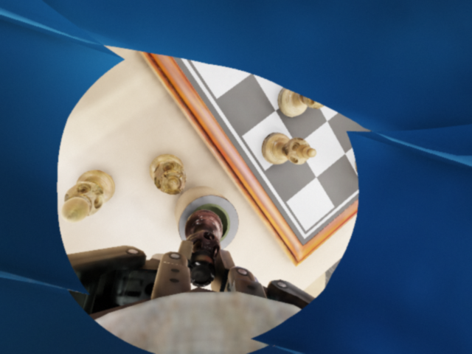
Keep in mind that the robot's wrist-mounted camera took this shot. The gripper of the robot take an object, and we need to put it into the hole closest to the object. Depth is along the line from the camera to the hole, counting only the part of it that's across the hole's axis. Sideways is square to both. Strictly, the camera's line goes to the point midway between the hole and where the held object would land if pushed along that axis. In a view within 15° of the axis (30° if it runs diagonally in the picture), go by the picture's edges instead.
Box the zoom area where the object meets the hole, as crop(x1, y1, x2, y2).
crop(160, 180, 280, 300)
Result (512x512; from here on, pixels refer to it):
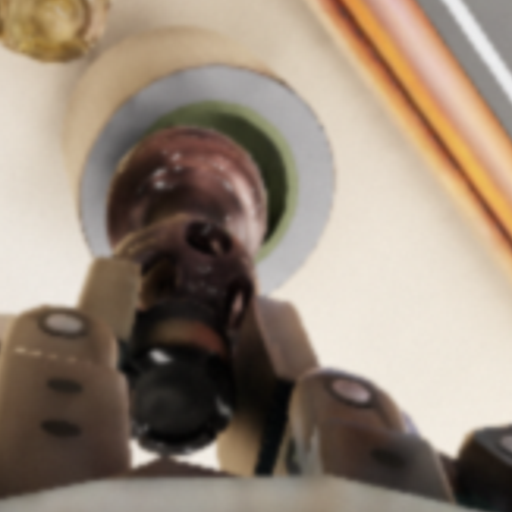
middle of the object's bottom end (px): (187, 202)
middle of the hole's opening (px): (210, 192)
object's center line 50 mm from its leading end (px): (183, 307)
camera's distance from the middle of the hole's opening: 24.7 cm
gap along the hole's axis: 5.7 mm
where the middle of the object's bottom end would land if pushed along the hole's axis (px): (182, 193)
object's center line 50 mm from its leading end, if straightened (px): (245, 307)

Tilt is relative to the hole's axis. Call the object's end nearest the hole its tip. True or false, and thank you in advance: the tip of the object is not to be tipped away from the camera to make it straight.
True

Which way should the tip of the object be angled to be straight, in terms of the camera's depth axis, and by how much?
Toward the camera, 6°

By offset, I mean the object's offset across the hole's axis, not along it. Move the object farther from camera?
Yes

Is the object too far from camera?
No

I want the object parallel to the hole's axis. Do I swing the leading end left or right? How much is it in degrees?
left, 9°
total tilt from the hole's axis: 11°
